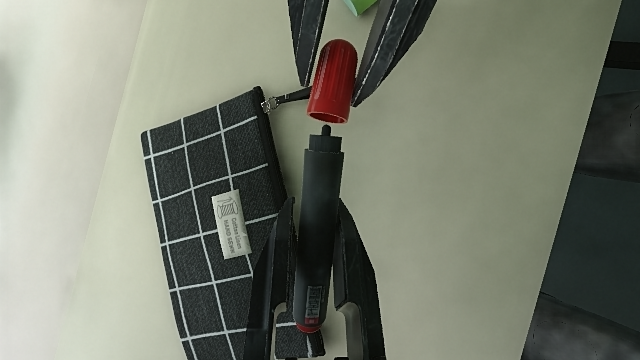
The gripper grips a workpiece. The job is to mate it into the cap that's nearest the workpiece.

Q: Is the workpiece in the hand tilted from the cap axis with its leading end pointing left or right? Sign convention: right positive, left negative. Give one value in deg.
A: -6
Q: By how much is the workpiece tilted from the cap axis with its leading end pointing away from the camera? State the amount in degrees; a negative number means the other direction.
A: -10
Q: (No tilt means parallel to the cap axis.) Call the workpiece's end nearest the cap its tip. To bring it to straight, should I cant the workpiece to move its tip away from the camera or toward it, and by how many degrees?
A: Tip away from the camera, 10°
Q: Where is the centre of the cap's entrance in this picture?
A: (326, 118)
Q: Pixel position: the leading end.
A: (326, 124)
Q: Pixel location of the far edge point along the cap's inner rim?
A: (326, 121)
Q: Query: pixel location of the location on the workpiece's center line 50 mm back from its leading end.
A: (317, 226)
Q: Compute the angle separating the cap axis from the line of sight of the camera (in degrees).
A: 78 degrees
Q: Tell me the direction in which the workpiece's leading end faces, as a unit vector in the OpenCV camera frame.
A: [0.09, -0.98, -0.19]
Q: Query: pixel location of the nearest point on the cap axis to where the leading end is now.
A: (325, 124)
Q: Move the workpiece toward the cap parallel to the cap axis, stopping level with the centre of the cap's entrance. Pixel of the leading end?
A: (328, 118)
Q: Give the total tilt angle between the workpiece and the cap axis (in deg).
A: 12 degrees
